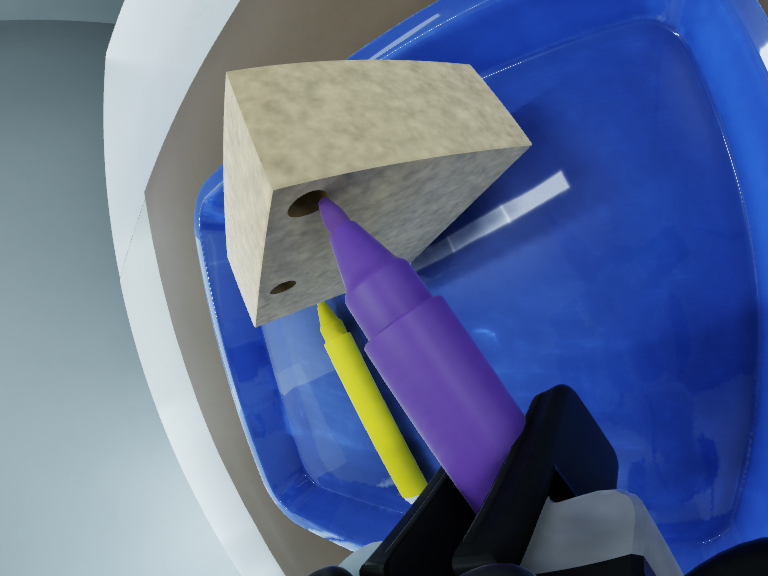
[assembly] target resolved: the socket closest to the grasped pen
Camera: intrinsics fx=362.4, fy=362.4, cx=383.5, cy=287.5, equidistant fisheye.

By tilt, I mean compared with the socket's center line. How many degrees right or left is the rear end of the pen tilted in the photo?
7° right.

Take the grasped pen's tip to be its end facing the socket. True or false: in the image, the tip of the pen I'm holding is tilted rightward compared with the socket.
False

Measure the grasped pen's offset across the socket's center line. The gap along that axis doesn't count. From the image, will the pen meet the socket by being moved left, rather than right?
Yes

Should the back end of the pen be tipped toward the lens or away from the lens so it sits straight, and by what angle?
Away from the lens, 5°

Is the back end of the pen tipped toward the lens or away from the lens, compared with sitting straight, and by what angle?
Toward the lens, 5°
